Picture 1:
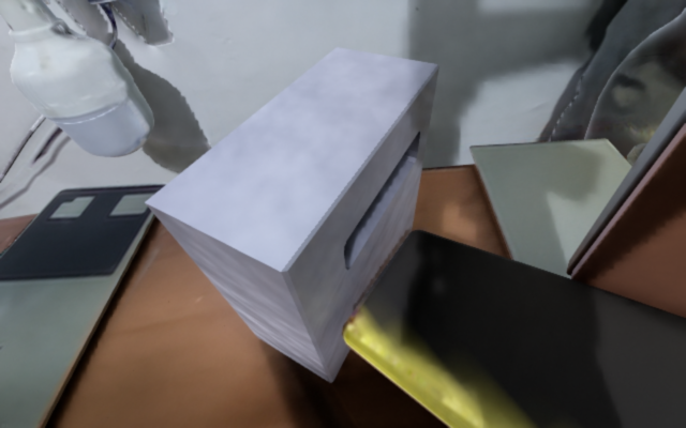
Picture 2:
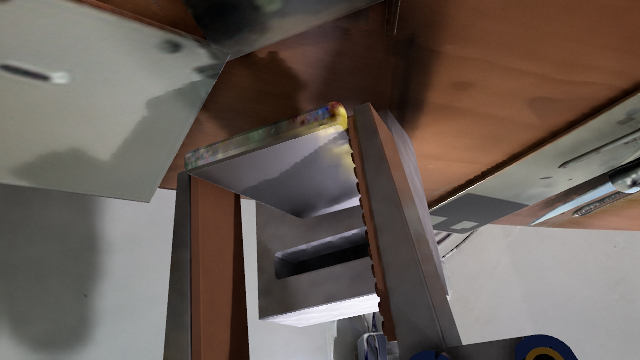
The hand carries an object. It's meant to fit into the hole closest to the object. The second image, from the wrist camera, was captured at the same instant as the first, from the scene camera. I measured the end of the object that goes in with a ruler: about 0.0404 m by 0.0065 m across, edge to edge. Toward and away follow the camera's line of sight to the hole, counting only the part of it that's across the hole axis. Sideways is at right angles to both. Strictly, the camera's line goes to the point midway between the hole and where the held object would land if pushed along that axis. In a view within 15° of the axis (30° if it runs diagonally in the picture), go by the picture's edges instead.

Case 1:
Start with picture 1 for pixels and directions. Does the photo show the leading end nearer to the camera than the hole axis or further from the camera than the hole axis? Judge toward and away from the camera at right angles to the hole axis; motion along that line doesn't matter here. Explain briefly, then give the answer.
Picture 1: leading end at [378, 278], hole at [387, 194]
Picture 2: leading end at [344, 202], hole at [320, 254]
Let g be the gap along the axis, d the offset away from picture 1's camera, and s the offset downward in picture 1
s ≈ 21.8 mm
In picture 1 it looks 5.5 mm out along the axis: 0.97 g + 0.25 d - 0.03 s = 5.5
In picture 2 it looks 0.0 mm out along the axis: 0.55 g + 0.78 d - 0.31 s = 0.0
Solving: g = 5.0 mm, d = 5.1 mm
Final answer: further
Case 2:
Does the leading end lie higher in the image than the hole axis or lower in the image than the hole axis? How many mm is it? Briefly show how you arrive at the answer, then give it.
Leading end at [378, 278], hole at [387, 194]
Gap along the axis ≈ 5.2 mm
Pushed straight in, it lands at [361, 270]
Its miss has a component of 80.7 px toward the bottom of the picture
Scale that way ≈ 3.7 px/mm
Offset = 80.7 / 3.7 = 21.8 mm
Final answer: lower, 21.8 mm
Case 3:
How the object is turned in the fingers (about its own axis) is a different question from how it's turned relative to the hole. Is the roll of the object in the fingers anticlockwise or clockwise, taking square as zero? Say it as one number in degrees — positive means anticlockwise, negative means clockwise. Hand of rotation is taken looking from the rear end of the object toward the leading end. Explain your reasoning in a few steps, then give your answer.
Across its leading end, its midline runs from [338, 335] to [411, 232]
Square in the fingers, that would run from [338, 335] to [411, 232]
So it's rolled about 0°
Final answer: 0
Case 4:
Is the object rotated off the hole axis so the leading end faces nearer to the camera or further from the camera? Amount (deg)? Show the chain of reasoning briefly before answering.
Leading end at [378, 278]
50 mm back along its center line: [602, 394]
If it were straight, that would be at [592, 376]
The difference has a component of 20.7 px nearer to the camera
At about 2.79 px/mm, that's 20.7 / 2.79 = 7.4 mm
Its rear end leans asin(7.4 / 50) = 9° that way, so its leading end points further from the camera
Final answer: further, 9°
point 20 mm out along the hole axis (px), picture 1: [464, 220]
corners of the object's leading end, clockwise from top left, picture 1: [411, 225], [411, 239], [341, 340], [336, 330]
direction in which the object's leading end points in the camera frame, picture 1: [-0.80, -0.34, 0.50]
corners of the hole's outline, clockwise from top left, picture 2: [273, 253], [370, 224], [375, 254], [274, 281]
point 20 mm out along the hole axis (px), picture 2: [293, 241]
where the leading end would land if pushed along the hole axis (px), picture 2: [349, 206]
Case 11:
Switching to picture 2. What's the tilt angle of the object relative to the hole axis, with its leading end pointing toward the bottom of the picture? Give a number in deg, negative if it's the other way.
-1
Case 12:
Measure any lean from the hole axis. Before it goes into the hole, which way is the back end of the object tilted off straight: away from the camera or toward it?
The back end is tilted 9° toward the camera.
